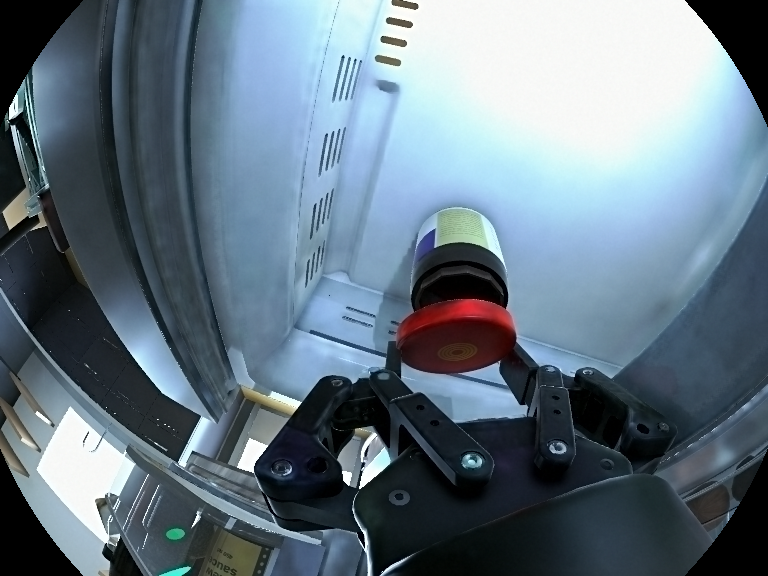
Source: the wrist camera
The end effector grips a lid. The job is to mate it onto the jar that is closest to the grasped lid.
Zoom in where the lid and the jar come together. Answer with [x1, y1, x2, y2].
[340, 210, 560, 430]
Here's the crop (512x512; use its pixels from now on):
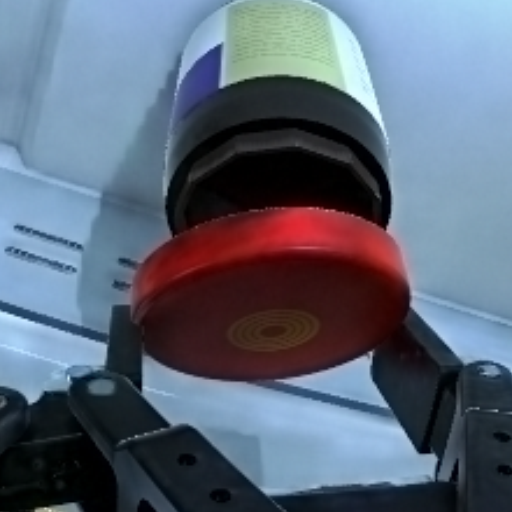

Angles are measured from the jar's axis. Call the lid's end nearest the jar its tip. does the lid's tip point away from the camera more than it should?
no

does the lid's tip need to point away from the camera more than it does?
yes

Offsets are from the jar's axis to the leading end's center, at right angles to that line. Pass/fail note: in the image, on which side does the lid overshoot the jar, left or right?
Left

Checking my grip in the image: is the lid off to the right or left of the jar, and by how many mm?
Left, 2.6 mm

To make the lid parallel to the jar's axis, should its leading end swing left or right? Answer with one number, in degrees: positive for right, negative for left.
6

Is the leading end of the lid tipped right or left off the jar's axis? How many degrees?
6 degrees left

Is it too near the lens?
Yes

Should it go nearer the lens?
No
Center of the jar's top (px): [279, 232]
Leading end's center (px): [268, 288]
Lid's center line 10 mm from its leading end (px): [273, 327]
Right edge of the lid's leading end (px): [402, 273]
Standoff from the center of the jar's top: 27.6 mm
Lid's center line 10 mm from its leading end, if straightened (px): [268, 322]
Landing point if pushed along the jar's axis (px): [269, 210]
